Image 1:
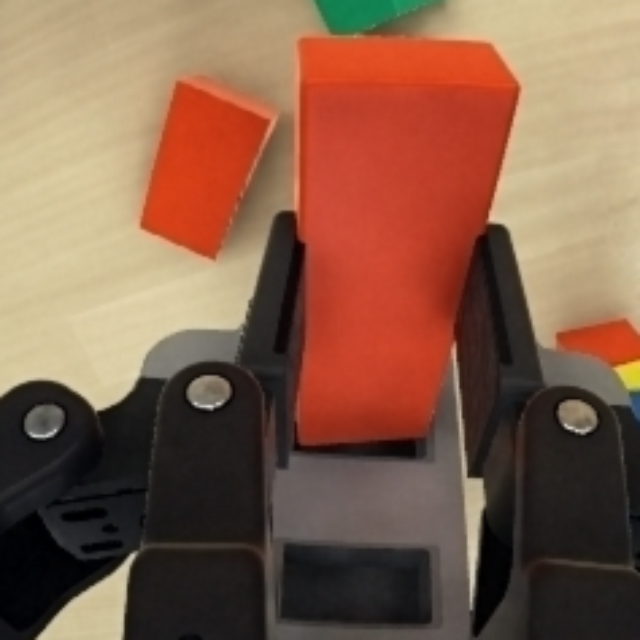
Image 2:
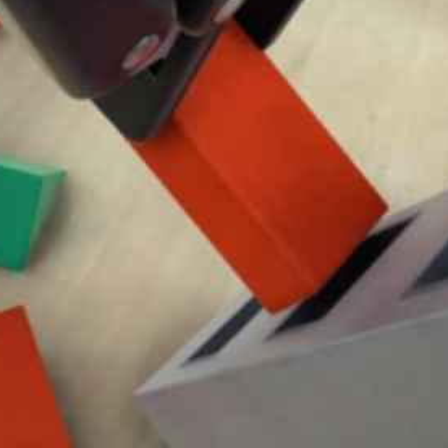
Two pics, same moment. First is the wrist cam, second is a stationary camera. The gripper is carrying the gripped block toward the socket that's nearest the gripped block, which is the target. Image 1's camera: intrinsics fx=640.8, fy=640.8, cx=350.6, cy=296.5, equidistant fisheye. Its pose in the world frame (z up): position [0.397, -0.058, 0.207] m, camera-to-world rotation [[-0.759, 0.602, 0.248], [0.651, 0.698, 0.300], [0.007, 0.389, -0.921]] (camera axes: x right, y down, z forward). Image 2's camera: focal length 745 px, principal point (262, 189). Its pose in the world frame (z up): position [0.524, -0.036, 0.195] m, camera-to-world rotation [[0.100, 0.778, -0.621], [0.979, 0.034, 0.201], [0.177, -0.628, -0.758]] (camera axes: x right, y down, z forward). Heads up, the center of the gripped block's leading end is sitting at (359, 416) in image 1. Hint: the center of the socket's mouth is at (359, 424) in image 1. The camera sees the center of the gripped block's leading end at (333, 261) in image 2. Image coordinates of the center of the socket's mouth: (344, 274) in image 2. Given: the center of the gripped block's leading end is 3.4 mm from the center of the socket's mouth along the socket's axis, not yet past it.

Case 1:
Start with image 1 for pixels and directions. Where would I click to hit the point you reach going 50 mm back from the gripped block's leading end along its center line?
(380, 259)
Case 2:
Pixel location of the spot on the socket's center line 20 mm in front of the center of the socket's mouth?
(367, 376)
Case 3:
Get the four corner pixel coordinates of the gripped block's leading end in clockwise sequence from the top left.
(295, 393), (416, 387), (426, 438), (298, 447)
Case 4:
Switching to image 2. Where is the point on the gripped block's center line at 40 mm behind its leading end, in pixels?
(198, 96)
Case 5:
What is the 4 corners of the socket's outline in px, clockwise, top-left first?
(363, 239), (416, 216), (321, 318), (271, 335)
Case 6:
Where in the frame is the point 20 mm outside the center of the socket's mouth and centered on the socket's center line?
(280, 191)
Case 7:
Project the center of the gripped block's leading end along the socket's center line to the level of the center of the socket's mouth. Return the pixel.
(344, 275)
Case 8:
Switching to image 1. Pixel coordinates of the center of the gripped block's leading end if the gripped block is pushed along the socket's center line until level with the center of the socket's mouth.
(358, 423)
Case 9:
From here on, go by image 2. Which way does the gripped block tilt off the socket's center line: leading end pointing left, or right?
right
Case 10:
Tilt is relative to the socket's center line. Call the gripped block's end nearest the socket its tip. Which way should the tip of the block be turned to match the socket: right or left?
Left
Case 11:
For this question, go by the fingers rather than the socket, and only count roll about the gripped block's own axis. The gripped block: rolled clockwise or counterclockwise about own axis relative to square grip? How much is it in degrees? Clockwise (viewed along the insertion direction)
counterclockwise, 9°
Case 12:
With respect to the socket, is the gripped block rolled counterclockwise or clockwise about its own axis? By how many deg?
counterclockwise, 8°
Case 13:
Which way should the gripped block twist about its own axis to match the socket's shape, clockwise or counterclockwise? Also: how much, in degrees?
clockwise, 8°
